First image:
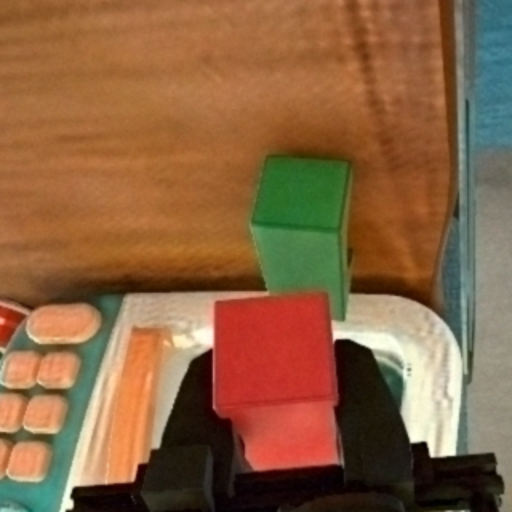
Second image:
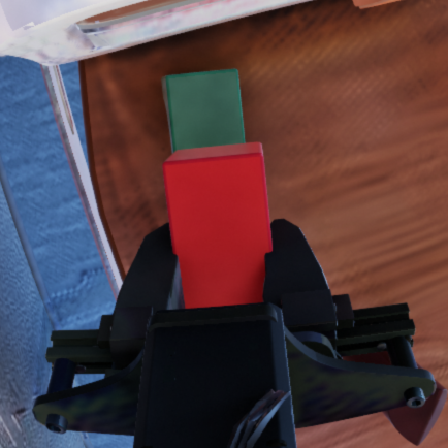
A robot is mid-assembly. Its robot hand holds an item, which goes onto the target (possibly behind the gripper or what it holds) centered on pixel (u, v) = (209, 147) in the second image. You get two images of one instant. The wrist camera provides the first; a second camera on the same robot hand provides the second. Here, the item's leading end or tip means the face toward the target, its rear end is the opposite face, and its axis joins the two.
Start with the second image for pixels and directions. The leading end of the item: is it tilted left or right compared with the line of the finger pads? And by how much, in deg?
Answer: 0°
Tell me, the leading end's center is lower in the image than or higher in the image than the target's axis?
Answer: Lower
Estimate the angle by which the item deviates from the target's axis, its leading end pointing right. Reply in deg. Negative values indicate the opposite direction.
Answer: 12
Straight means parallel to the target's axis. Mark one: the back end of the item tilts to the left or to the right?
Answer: left
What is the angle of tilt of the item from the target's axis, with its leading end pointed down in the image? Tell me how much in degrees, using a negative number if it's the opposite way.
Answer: -1
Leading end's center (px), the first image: [283, 345]
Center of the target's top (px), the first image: [302, 279]
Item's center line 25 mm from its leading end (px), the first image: [288, 424]
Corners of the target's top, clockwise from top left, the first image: [247, 223], [341, 231], [346, 323], [272, 315]
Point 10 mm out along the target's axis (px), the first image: [298, 303]
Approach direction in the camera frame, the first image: [0.14, -0.91, 0.39]
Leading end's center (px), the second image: [226, 231]
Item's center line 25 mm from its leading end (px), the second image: [223, 252]
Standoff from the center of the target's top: 38.5 mm
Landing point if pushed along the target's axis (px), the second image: [210, 209]
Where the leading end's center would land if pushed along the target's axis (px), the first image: [303, 238]
